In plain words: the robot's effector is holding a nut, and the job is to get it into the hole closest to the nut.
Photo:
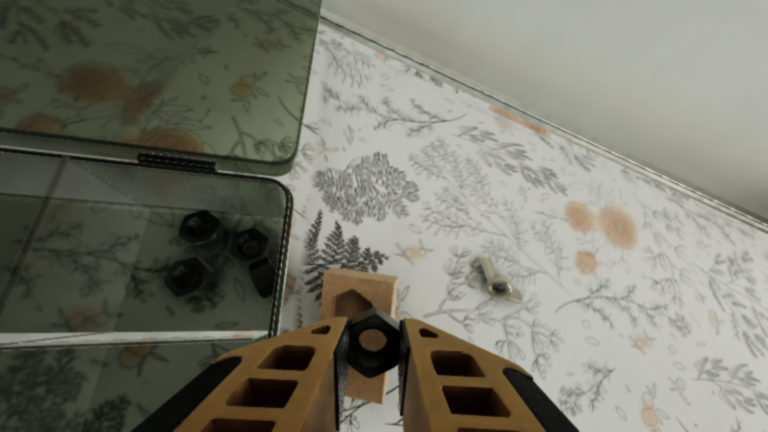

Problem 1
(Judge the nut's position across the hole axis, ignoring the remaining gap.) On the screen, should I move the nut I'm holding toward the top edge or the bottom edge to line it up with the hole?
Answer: bottom
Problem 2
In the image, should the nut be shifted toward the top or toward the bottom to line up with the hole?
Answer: Toward the bottom
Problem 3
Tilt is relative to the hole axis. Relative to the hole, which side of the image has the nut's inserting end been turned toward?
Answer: Left
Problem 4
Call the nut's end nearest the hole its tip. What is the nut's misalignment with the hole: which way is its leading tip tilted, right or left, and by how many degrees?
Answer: Left, 12 degrees
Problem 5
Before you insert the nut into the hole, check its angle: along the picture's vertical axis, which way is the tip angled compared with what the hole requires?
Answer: Down
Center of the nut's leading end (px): (373, 334)
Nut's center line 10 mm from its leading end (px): (372, 346)
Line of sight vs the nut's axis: 19°
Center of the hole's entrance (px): (350, 312)
